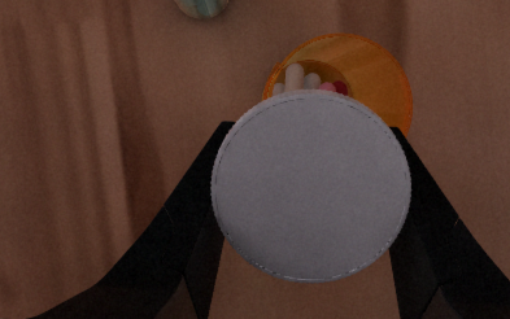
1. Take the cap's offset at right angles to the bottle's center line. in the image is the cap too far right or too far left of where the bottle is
too far left
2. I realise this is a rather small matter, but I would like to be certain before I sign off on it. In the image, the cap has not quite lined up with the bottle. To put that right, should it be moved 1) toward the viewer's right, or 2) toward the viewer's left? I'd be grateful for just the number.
1
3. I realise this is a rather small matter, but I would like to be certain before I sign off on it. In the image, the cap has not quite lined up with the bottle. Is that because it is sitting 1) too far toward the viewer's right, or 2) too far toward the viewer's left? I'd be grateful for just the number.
2
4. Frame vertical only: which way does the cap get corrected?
Toward the top
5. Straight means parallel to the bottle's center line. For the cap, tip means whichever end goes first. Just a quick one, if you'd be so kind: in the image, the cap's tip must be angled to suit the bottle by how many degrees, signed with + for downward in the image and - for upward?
+10°
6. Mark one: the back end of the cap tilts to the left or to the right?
left
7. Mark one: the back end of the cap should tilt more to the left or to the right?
right
